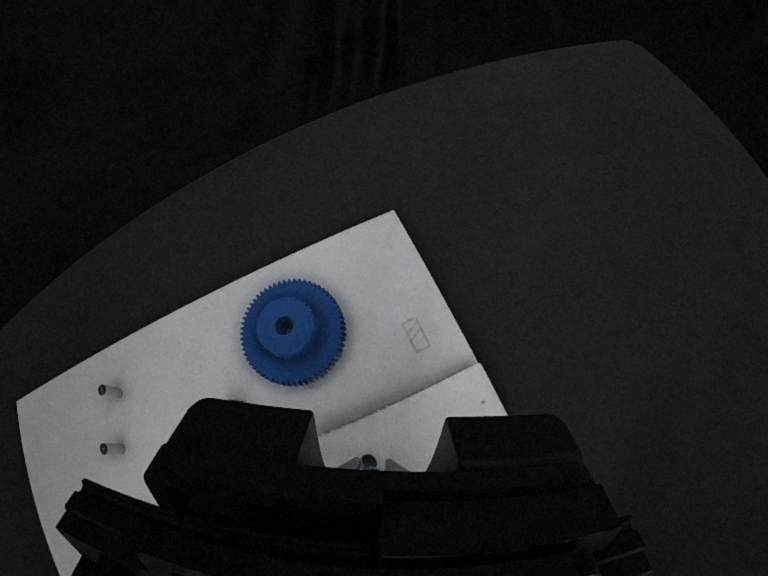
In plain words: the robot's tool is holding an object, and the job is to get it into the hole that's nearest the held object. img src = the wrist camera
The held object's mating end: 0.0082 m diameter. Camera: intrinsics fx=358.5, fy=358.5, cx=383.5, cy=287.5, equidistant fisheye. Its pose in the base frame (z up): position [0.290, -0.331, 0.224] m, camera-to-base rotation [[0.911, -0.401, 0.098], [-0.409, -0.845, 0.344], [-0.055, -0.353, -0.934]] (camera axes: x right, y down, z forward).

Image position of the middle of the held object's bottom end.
x=370, y=472

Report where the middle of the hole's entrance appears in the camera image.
x=367, y=463

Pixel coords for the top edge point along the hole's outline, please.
x=367, y=454

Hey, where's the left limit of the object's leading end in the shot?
x=361, y=472

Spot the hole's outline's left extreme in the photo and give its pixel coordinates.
x=358, y=462

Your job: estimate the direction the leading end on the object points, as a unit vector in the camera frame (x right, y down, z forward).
[-0.06, 0.36, 0.93]

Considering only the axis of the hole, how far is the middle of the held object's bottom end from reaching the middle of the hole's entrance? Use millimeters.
Hard to tell when looking along the axis: about 0 to 16 mm. A side view would help.

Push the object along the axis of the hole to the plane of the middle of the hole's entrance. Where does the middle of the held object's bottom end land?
x=370, y=472

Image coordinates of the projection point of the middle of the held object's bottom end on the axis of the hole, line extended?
x=367, y=463

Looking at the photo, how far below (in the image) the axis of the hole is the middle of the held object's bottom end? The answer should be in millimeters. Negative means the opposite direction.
4.9

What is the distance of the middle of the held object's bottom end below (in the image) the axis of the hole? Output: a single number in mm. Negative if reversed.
4.9

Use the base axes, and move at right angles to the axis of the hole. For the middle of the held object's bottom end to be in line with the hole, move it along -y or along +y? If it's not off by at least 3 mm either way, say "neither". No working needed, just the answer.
+y

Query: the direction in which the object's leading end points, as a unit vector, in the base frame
[-0.11, 0.04, -0.99]

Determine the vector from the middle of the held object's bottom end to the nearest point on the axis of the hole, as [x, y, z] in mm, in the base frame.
[0.8, 5.1, 0.0]

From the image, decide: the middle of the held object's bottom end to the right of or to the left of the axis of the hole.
Right

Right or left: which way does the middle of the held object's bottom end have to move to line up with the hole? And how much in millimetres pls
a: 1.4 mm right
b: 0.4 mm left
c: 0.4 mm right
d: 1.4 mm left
d

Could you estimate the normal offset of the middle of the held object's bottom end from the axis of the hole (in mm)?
5.1
